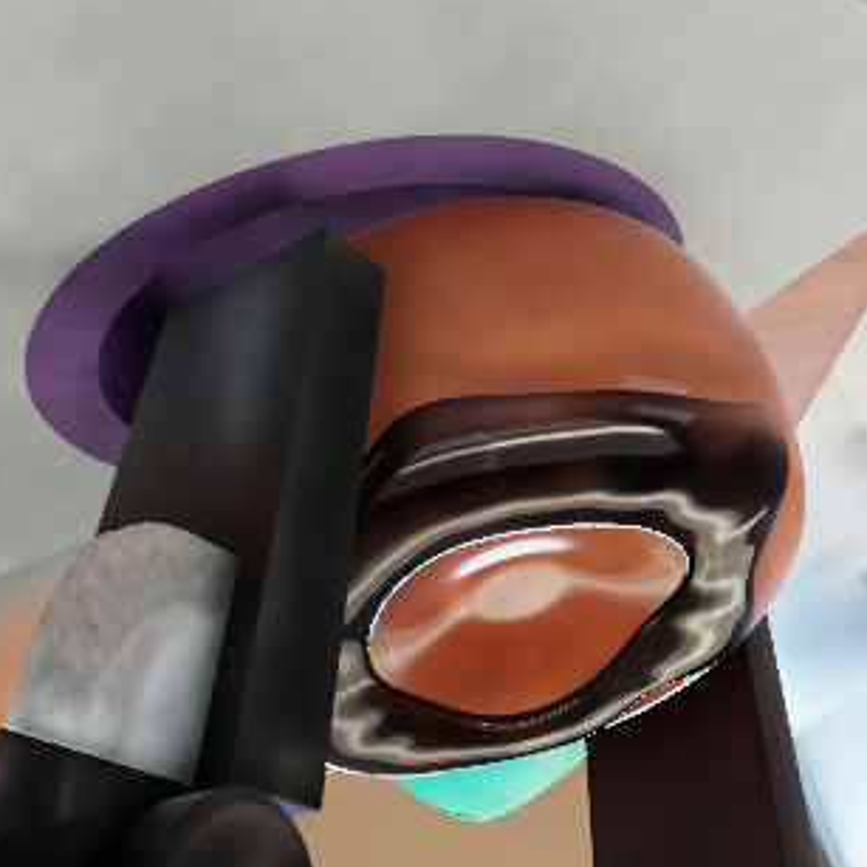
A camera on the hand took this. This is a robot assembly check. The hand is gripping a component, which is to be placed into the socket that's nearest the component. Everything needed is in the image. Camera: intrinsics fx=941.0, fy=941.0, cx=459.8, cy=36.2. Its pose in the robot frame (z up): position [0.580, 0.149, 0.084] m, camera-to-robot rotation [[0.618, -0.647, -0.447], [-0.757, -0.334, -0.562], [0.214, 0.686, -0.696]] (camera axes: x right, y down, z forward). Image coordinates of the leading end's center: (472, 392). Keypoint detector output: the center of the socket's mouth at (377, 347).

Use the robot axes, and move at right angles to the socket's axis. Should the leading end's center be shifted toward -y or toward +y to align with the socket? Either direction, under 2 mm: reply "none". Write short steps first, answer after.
Move to the right ≈ -9.6 mm, along [0.68, -0.73, 0.00]
Move further from the camera ≈ 0.9 mm, along [-0.73, -0.68, 0.00]
y: -9.6 × -0.73 + 0.9 × -0.68 = 6.4 mm
=> +y

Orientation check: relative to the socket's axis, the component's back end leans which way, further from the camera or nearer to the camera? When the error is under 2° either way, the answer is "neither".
Nearer

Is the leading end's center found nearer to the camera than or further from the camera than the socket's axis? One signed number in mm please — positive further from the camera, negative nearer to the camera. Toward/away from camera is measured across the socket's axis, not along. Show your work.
Leading end at (472, 392), socket at (377, 347)
Gap along the axis ≈ 8.4 mm
Pushed straight in, it lands at (456, 325)
Its miss has a component of 3.5 px nearer to the camera
Scale that way ≈ 4.1 px/mm
Offset = 3.5 / 4.1 = 0.9 mm
=> -0.9

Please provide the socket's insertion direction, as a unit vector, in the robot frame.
[0.00, 0.00, -1.00]

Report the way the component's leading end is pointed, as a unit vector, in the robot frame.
[-0.18, -0.19, -0.97]

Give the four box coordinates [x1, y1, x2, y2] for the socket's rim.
[99, 184, 628, 464]

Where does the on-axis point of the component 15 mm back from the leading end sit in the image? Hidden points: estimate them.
(501, 516)

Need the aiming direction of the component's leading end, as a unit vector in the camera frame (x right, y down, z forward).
[-0.17, -0.49, 0.86]

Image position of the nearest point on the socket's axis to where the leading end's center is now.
(389, 416)

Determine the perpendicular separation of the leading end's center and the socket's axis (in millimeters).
9.7
